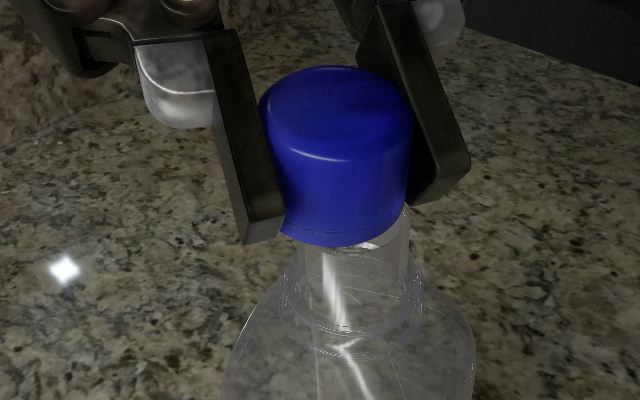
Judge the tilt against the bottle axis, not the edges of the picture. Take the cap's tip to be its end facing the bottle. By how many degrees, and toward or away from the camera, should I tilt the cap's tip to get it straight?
6 degrees, toward the camera.
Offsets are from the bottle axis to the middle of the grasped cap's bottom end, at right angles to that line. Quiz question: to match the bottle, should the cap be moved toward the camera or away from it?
Away from it
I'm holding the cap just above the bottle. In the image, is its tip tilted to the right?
No
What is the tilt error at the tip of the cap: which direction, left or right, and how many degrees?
Left, 2°
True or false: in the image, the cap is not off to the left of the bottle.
False
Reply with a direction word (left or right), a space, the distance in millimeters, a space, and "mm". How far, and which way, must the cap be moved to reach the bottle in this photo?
right 4.6 mm
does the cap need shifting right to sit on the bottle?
yes
